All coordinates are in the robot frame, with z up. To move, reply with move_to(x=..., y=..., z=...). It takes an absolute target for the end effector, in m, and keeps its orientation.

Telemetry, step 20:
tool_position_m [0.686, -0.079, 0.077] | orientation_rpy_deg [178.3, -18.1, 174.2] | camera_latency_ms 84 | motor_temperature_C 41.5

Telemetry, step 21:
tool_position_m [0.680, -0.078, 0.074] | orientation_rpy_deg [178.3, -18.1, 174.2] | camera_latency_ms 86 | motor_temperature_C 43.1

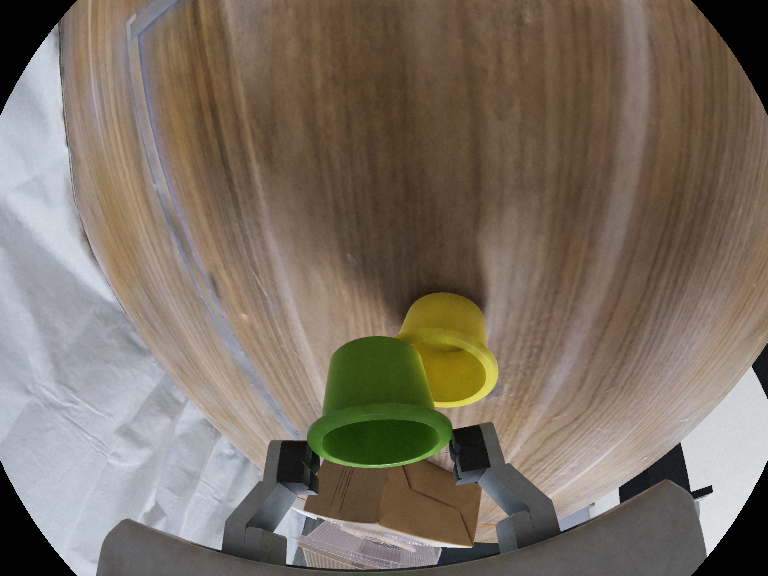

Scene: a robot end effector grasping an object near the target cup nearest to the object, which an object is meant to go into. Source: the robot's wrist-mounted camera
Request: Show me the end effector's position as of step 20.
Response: [0.686, -0.079, 0.077]
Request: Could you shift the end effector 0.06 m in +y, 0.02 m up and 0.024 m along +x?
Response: move_to(x=0.704, y=-0.018, z=0.094)
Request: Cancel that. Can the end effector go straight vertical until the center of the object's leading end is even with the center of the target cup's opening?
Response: move_to(x=0.680, y=-0.078, z=0.066)
